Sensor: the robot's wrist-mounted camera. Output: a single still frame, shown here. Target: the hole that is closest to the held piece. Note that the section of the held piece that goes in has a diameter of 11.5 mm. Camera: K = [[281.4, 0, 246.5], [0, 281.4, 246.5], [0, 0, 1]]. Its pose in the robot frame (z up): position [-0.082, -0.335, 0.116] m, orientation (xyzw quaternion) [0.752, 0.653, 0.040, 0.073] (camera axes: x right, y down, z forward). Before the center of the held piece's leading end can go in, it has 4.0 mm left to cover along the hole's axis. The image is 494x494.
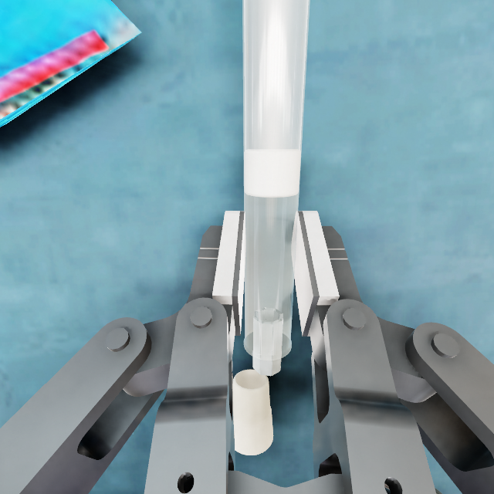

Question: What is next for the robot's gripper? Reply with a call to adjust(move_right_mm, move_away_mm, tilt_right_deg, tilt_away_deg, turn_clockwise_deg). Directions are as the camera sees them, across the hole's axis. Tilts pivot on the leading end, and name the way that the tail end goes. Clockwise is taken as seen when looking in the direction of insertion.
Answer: adjust(-6.7, -3.9, 0, 10, 0)

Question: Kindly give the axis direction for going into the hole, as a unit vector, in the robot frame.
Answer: [0.99, -0.15, 0.00]

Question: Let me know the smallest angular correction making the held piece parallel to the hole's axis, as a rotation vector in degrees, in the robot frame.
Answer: [-2, -10, 0]

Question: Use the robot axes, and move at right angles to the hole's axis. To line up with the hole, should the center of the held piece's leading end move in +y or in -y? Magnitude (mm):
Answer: 6.6 mm -y

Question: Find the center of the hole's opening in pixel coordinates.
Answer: x=250, y=378

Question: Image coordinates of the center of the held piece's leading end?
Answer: x=267, y=365

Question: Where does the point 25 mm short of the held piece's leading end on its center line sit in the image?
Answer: x=268, y=314

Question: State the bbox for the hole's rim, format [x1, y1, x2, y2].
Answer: [235, 369, 266, 389]

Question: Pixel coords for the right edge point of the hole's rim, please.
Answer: x=266, y=379

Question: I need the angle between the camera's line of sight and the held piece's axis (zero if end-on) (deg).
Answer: 48

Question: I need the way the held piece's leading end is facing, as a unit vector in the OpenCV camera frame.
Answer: [0.00, 0.94, 0.33]

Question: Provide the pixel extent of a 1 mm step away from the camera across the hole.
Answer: 1.5

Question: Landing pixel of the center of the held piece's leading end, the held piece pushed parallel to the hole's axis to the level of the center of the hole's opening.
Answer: x=266, y=373
